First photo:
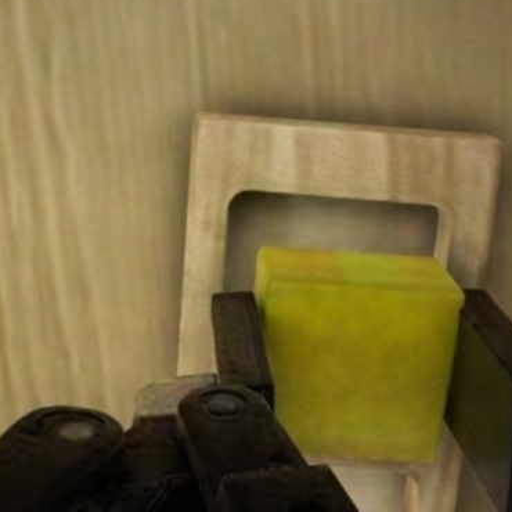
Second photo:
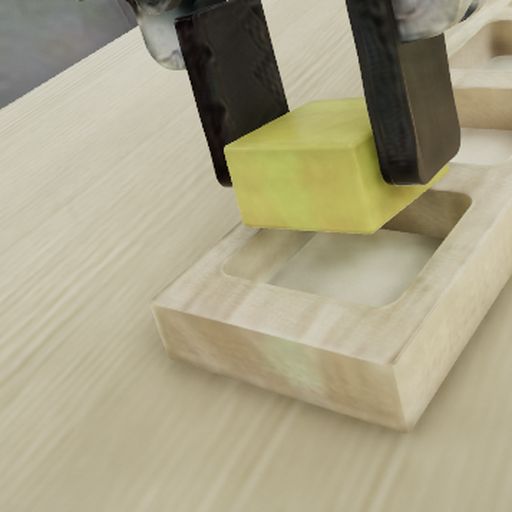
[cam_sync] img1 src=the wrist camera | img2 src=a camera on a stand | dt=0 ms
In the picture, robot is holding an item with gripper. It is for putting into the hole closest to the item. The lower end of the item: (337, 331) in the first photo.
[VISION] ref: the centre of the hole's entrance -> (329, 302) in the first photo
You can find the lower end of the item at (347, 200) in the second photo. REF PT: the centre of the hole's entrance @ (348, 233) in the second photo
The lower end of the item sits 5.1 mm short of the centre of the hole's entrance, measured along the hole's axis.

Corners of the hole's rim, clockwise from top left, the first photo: (228, 188), (455, 207), (428, 414), (211, 393)
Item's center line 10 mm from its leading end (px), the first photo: (347, 356)
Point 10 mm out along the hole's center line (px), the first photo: (334, 317)
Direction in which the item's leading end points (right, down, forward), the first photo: [-0.01, -0.32, 0.95]
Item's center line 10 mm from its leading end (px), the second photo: (336, 153)
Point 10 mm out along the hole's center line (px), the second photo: (337, 189)
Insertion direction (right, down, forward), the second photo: [0.24, 0.90, 0.36]
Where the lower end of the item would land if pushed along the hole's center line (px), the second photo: (352, 222)
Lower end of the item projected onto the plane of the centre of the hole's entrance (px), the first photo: (334, 323)
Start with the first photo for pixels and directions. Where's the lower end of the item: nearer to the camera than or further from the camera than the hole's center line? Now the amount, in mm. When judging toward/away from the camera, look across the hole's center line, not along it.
4.0 mm further
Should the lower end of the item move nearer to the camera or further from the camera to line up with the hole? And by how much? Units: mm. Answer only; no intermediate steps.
4.0 mm nearer
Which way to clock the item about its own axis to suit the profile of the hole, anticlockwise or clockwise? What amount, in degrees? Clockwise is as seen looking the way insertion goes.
0 deg
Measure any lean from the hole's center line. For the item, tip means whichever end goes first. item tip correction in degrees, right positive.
2
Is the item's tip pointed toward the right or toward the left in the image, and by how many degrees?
Toward the left, 2°
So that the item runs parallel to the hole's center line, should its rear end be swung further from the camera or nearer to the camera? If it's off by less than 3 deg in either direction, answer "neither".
Nearer
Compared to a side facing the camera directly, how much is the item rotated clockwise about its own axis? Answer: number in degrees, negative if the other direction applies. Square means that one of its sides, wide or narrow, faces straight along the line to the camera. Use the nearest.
28
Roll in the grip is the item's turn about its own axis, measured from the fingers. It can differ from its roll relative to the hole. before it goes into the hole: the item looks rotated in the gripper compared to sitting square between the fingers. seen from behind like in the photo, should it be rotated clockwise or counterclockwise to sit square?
counterclockwise
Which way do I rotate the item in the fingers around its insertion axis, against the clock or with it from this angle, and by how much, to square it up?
Against the clock, 5°
